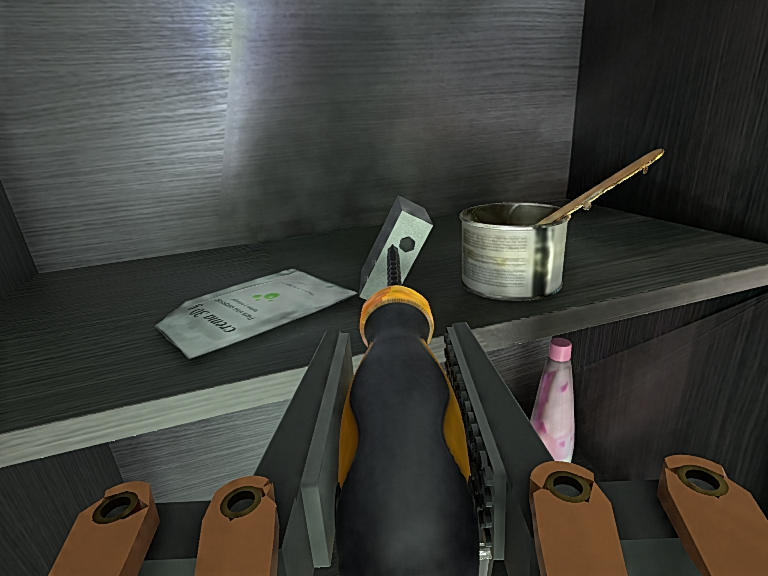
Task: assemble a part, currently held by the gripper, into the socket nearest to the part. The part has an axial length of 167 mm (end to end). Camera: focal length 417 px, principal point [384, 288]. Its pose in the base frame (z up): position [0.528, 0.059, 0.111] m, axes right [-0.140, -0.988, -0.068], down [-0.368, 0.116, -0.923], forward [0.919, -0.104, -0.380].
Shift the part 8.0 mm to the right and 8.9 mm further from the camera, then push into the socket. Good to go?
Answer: No. Tilt the part's tail end 2 degrees to the right and 4 degrees nearer to the camera, pivoting on its leading end. Then make that move, and slide it straight in.

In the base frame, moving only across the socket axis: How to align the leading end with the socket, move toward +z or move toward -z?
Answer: -z

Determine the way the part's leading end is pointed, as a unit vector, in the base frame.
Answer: [0.99, -0.15, 0.08]

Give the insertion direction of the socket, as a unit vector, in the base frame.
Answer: [0.99, -0.12, 0.00]

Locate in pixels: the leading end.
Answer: [392, 245]

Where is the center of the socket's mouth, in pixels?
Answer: [407, 244]

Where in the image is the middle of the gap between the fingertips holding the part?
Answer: [398, 359]

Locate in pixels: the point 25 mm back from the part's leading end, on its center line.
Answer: [393, 265]

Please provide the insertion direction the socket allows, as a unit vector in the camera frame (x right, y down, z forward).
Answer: [-0.02, -0.38, 0.93]

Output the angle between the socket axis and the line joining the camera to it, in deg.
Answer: 17 degrees

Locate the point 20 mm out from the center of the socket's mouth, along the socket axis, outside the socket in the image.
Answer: [409, 255]

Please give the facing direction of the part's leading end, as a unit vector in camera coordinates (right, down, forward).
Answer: [0.00, -0.46, 0.89]

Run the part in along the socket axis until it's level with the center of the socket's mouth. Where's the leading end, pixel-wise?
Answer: [390, 232]

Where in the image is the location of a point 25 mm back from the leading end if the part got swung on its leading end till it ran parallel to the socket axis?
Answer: [394, 261]
